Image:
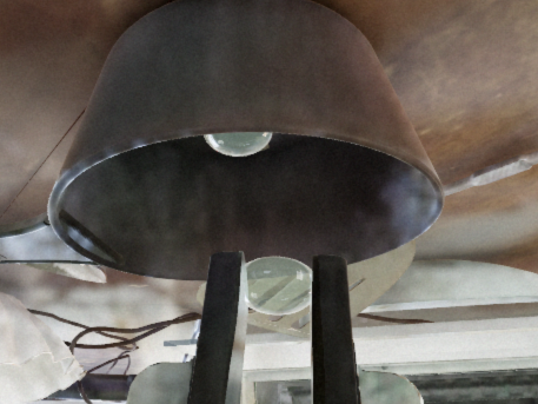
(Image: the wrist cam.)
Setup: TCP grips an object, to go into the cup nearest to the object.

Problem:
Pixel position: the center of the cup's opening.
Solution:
[247, 228]
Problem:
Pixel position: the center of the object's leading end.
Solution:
[277, 272]
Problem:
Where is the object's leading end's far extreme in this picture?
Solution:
[276, 291]
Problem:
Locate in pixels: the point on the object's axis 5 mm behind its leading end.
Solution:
[276, 291]
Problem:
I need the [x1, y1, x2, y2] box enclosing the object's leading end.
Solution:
[238, 251, 315, 291]
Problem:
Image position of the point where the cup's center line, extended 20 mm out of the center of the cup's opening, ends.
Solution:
[249, 312]
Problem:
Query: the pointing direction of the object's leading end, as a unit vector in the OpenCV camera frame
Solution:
[0.06, -0.83, 0.55]
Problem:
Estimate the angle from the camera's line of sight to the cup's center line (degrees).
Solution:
68
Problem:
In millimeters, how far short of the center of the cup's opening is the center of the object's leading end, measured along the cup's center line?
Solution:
10.1 mm
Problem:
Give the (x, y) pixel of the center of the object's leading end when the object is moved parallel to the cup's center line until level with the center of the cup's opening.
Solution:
[275, 232]
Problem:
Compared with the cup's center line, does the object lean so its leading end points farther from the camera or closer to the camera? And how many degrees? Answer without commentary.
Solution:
13° farther
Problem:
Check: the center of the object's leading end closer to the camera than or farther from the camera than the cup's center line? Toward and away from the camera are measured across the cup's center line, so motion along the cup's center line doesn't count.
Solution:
farther
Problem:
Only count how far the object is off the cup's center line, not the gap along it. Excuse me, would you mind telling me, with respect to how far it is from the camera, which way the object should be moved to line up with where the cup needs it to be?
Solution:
Nearer the camera
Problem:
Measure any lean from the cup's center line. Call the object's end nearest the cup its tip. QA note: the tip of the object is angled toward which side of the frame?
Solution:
Right
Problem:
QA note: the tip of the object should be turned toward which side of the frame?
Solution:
Left
